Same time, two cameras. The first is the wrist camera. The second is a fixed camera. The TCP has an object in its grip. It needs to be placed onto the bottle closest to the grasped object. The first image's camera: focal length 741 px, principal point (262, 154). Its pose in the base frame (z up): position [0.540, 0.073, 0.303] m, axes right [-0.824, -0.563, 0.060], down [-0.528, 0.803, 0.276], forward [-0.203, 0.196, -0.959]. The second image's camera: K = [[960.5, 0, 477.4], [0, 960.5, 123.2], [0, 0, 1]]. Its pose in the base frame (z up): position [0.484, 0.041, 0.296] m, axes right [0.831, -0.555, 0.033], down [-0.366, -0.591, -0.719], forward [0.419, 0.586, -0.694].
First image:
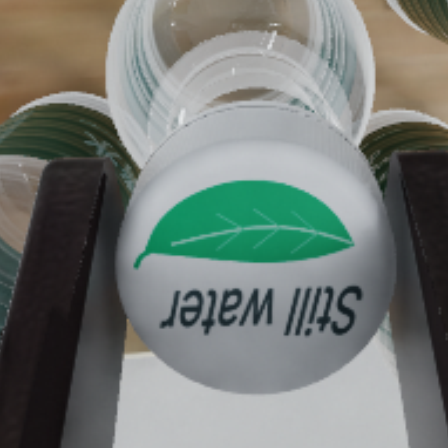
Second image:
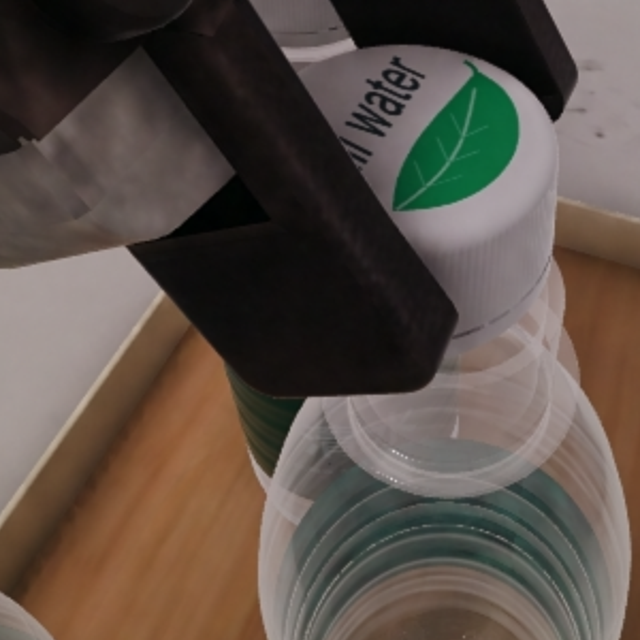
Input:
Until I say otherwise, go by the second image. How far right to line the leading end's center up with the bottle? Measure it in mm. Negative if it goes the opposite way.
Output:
5
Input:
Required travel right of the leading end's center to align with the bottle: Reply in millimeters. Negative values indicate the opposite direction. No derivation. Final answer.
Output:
5
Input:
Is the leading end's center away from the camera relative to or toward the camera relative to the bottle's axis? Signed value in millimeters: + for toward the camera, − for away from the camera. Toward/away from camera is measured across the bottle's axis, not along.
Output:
-3
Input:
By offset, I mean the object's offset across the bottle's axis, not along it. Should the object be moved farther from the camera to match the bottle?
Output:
No
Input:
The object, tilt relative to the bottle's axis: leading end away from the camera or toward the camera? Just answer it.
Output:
Toward
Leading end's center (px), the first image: (257, 222)
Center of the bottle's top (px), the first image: (255, 166)
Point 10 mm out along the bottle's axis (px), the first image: (260, 190)
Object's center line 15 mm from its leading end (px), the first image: (255, 273)
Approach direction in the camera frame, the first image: [-0.06, -0.28, 0.96]
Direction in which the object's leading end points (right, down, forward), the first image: [0.01, -0.29, 0.96]
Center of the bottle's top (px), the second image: (452, 288)
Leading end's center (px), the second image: (403, 241)
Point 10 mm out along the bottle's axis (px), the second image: (454, 231)
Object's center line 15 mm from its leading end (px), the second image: (402, 139)
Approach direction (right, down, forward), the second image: [-0.03, 0.72, 0.69]
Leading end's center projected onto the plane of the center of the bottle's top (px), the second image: (404, 270)
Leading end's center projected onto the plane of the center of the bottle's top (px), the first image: (255, 208)
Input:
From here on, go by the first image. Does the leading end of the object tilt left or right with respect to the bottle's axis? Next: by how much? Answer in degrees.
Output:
Right, 4 deg
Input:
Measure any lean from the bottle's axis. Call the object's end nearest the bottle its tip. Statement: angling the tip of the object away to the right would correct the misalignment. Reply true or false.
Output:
false
